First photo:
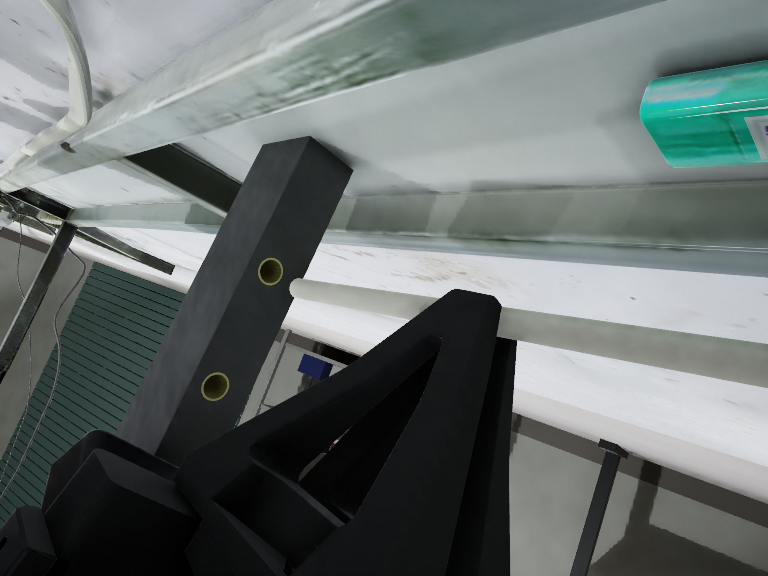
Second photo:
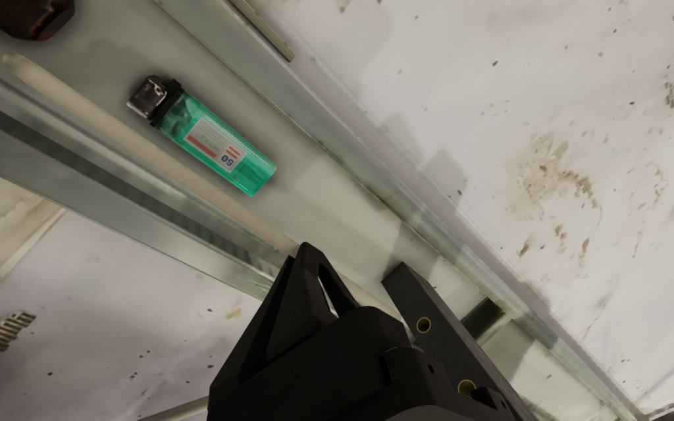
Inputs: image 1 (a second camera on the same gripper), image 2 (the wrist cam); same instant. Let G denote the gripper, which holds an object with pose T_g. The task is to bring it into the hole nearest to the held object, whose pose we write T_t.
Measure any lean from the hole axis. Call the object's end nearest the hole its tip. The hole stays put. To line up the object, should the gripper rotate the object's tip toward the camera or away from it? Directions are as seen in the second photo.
Rotate the tip 2° away from the camera.

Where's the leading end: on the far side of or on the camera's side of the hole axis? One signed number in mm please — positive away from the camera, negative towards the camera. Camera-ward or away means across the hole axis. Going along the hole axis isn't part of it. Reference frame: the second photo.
-3.5

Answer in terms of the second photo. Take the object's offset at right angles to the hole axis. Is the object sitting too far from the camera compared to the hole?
No

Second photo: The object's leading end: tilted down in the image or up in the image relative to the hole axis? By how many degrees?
Down, 1°

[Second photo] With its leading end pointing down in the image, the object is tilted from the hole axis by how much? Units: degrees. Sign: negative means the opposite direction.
+1
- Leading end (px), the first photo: [297, 288]
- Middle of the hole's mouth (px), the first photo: [270, 271]
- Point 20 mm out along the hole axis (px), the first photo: [296, 276]
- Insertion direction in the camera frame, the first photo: [-0.64, -0.11, 0.76]
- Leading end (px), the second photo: [397, 318]
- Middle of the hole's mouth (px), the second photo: [423, 325]
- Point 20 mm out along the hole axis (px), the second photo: [408, 314]
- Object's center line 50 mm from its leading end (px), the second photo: [346, 285]
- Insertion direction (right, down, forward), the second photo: [0.66, 0.53, 0.53]
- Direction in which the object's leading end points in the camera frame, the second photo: [0.67, 0.55, 0.50]
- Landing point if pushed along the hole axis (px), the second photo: [423, 335]
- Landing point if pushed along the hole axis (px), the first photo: [256, 279]

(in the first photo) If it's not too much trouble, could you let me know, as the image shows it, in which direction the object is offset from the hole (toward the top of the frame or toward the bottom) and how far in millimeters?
Toward the bottom of the frame, 4.1 mm

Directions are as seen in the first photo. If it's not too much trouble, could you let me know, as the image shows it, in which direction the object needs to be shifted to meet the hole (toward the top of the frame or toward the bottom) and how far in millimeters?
Toward the top of the frame, 4.1 mm
